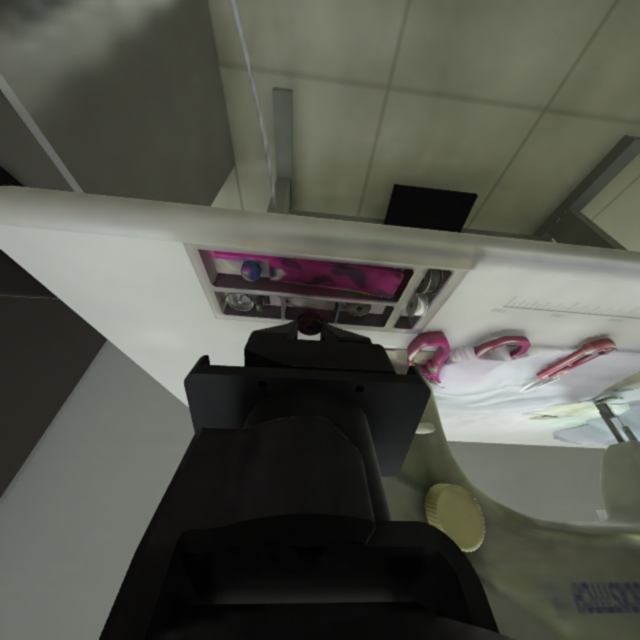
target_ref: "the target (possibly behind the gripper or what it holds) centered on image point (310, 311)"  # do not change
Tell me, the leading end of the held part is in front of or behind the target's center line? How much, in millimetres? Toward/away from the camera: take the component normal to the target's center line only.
7.7 mm behind

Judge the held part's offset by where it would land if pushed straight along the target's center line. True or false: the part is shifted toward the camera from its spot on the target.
False

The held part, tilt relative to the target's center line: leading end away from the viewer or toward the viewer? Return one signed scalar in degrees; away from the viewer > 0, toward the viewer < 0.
6

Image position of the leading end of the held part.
(310, 320)

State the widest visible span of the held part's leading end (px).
24

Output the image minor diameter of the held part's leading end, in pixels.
17

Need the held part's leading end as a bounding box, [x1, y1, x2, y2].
[298, 311, 322, 328]

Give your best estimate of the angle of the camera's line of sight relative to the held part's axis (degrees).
47

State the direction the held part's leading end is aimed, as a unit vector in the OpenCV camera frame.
[0.01, -0.73, 0.68]

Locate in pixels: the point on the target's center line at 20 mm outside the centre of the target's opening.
(308, 331)

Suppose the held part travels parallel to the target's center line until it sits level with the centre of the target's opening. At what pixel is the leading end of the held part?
(310, 316)
